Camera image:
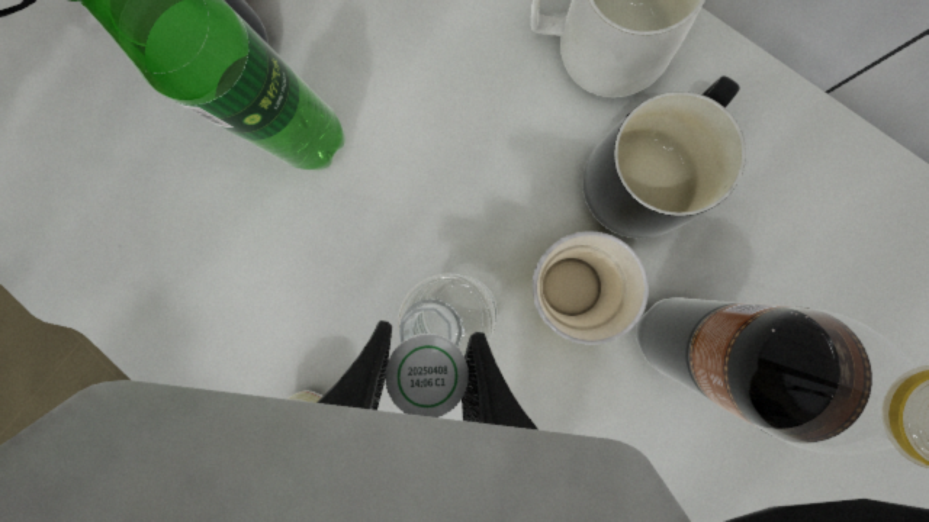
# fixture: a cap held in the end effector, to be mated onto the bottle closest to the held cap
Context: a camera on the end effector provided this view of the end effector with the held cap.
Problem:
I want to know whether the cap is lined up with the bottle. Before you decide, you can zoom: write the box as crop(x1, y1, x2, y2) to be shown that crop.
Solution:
crop(360, 260, 530, 430)
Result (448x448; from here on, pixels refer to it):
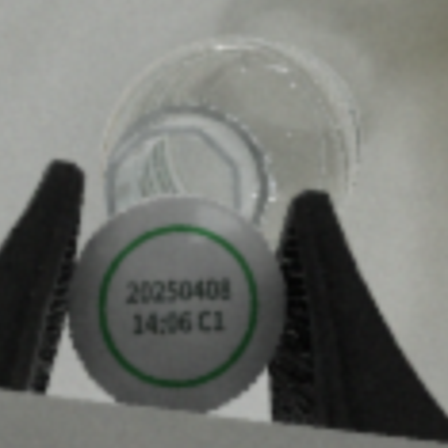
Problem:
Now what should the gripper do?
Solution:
Swing the cap's tail end 13.0° left and 6.6° toward the bottom of the picture, pivoting on its leading end. Move the cap 5.7 mm left and 12.1 mm toward the top of the picture. Then push it straight on.
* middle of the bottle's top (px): (172, 194)
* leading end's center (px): (174, 297)
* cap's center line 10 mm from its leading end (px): (177, 303)
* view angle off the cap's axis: 5.5°
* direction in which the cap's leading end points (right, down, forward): [-0.13, 0.17, 0.98]
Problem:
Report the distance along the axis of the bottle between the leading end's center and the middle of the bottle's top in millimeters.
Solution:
Unclear when looking along the axis: probably 14 to 36 mm. A look from the side would help.
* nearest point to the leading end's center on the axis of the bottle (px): (137, 216)
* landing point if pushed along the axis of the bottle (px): (204, 263)
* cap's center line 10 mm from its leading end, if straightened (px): (161, 311)
